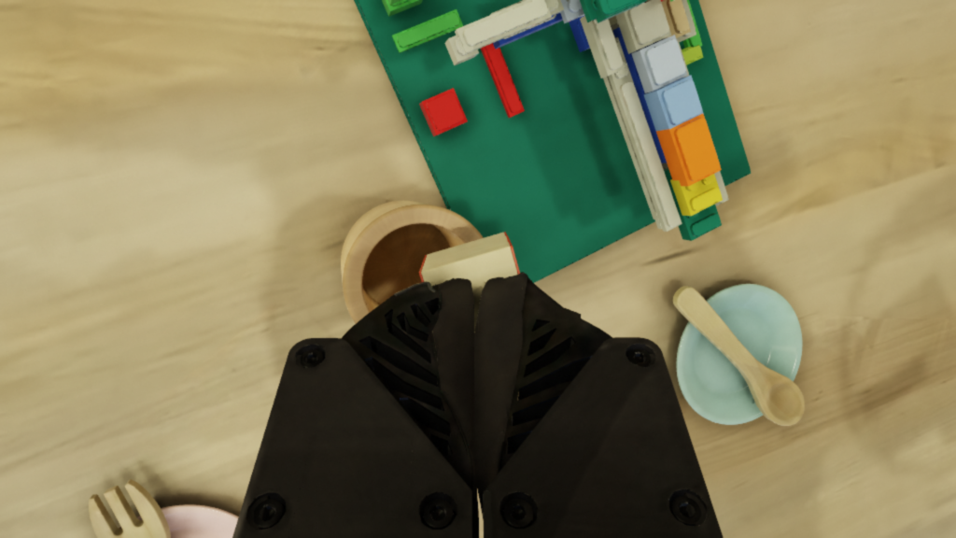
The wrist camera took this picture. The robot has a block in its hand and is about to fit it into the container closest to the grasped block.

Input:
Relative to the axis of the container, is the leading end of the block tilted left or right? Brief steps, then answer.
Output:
Leading end at (476, 280)
20 mm back along its center line: (477, 295)
If it were straight, that would be at (491, 290)
The difference has a component of 13.0 px left
At about 2.94 px/mm, that's 13.0 / 2.94 = 4.4 mm
Its rear end leans asin(4.4 / 20) = 13° that way, so its leading end points right
=> right
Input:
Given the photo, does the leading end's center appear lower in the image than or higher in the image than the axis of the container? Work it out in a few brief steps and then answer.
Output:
Leading end at (476, 280), container at (421, 282)
Gap along the axis ≈ 13.1 mm
Pushed straight in, it lands at (468, 275)
Its miss has a component of 5.0 px up in the image
Scale that way ≈ 2.59 px/mm
Offset = 5.0 / 2.59 = 1.9 mm
=> higher
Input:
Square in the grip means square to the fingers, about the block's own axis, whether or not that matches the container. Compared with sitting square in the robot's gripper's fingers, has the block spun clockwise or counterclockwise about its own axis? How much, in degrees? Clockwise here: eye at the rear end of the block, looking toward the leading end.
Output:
counterclockwise, 16°
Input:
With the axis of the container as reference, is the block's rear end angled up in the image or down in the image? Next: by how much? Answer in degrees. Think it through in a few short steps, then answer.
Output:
Leading end at (476, 280)
20 mm back along its center line: (477, 295)
If it were straight, that would be at (491, 290)
The difference has a component of 4.0 px down in the image
At about 2.99 px/mm, that's 4.0 / 2.99 = 1.3 mm
Its rear end leans asin(1.3 / 20) = 4° that way, so its leading end points up in the image
=> down, 4°
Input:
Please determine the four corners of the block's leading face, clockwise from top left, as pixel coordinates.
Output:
(425, 254), (505, 231), (526, 306), (448, 328)
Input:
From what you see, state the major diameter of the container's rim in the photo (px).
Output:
118 px
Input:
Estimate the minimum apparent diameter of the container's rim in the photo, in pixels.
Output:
114 px
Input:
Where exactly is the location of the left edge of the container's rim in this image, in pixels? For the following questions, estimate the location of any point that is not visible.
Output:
(362, 284)
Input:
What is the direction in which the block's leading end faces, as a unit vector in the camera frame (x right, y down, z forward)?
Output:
[-0.02, -0.21, 0.98]
